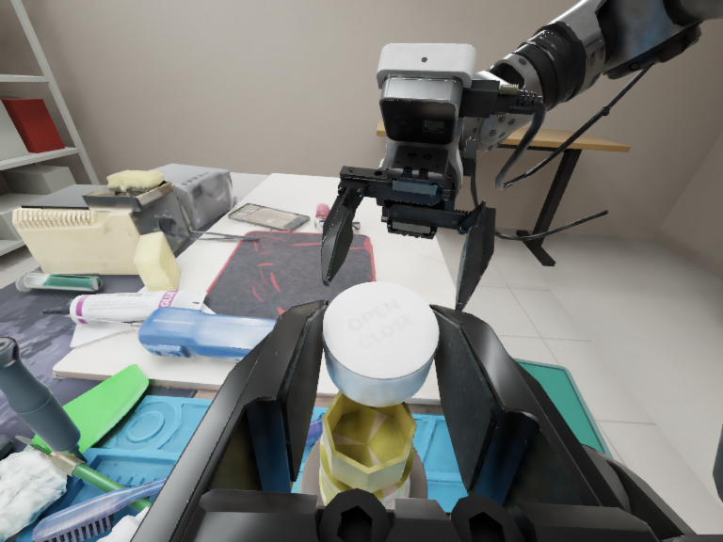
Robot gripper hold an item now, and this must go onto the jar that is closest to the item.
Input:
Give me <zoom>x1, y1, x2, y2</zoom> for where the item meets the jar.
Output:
<zoom>180, 260, 460, 540</zoom>
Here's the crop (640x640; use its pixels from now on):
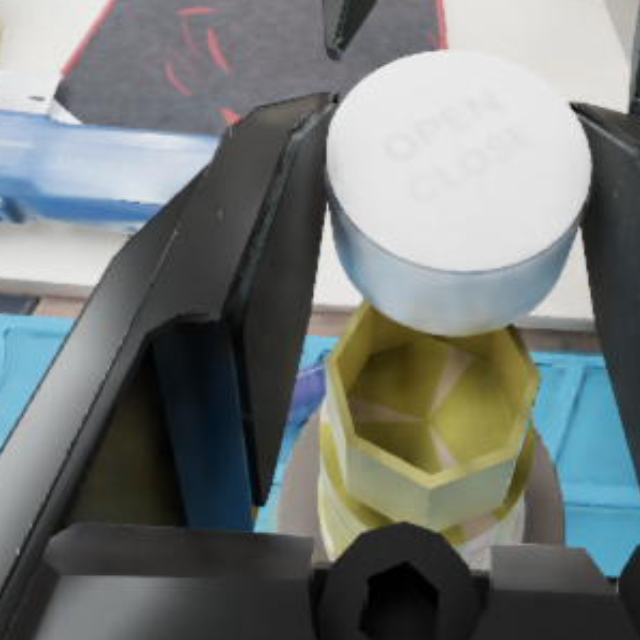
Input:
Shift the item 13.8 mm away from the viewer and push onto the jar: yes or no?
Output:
No. That move goes the wrong way. Tilt the item's back end 12° away from the viewer, pivoting on its lower end. Shift the item 13.8 mm toward the viewer. Then push it straight on.
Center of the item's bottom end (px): [450, 214]
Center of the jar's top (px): [432, 367]
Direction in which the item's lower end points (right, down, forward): [-0.02, 0.72, 0.70]
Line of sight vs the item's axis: 30°
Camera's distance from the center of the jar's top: 10.7 cm
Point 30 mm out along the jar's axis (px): [449, 223]
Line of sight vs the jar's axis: 31°
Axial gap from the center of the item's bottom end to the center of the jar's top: 16.2 mm
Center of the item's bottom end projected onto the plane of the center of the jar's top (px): [442, 284]
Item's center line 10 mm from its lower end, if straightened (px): [456, 164]
